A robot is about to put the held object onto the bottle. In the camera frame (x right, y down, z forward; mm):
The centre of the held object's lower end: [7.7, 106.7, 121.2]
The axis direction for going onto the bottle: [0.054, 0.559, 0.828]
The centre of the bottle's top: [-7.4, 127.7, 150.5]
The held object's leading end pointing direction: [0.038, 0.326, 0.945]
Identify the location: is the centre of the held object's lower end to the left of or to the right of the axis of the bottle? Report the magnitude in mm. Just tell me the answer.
17.1 mm right

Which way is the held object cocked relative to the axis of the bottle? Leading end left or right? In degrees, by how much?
0.8° left

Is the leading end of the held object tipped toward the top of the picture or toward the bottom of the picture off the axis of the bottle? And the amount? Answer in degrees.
15.0° up

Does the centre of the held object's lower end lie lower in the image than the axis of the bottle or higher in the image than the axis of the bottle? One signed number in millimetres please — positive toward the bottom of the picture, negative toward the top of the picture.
-1.0
